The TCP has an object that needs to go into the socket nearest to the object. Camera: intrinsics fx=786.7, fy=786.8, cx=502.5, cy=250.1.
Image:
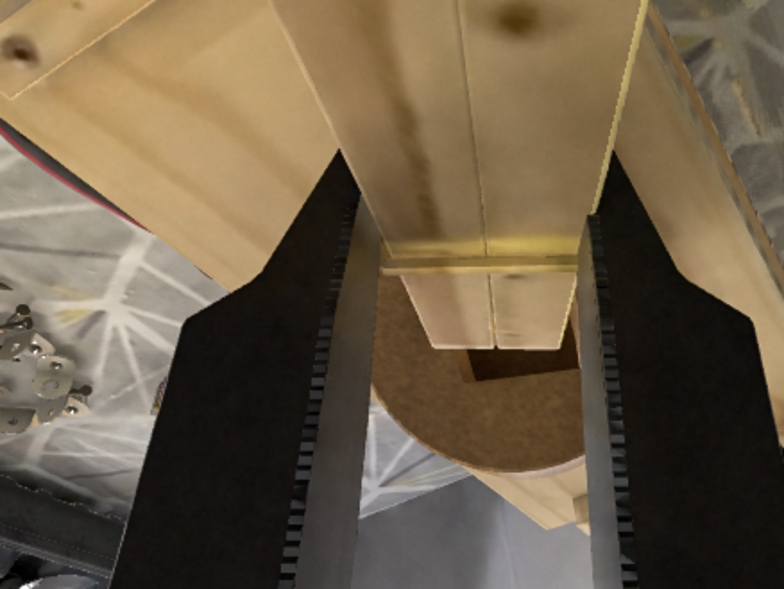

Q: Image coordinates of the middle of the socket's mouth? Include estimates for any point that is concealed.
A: (510, 309)
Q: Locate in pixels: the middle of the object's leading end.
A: (490, 281)
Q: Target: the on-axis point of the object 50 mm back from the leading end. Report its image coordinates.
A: (480, 172)
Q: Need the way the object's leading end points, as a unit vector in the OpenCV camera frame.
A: [0.01, 0.32, 0.95]
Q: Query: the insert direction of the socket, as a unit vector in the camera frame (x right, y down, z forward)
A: [0.08, 0.30, 0.95]
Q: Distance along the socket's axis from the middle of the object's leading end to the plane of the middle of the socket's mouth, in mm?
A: Unclear when looking along the axis: probably 8 to 26 mm. A look from the side would help.
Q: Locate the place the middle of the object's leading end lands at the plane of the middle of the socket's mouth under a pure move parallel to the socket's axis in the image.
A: (497, 301)
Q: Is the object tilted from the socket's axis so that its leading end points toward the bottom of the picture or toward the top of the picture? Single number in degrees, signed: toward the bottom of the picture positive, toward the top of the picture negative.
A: 1
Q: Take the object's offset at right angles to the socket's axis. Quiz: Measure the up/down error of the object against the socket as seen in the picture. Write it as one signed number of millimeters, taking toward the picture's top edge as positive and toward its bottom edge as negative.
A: +1.7 mm
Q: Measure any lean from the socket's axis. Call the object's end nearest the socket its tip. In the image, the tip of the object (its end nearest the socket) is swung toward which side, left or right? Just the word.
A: left
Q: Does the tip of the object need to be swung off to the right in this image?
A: Yes.
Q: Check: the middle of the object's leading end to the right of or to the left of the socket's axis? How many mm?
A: Left, 2.6 mm
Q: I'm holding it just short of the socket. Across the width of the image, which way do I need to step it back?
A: To the right.
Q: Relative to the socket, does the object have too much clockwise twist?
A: Yes.
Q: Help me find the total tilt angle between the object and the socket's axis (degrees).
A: 4°
